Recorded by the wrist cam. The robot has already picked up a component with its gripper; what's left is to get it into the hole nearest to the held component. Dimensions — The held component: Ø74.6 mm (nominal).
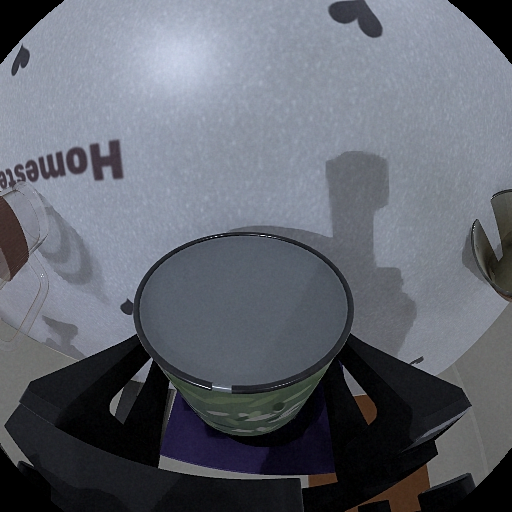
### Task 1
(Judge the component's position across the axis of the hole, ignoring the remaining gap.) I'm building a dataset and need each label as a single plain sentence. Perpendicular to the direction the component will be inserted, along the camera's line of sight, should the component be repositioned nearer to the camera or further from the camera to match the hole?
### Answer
It should be repositioned nearer to the camera.
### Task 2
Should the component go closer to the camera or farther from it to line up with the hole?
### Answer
Closer
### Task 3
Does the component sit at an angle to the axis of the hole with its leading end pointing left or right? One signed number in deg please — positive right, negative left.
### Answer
0
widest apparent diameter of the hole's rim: 124 px
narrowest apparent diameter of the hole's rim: 107 px
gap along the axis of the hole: 4.2 mm
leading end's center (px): (246, 379)
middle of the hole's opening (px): (264, 388)
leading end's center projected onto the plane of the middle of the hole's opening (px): (246, 381)
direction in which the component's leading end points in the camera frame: [-0.02, 0.82, 0.57]
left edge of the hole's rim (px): (202, 384)
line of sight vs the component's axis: 23°
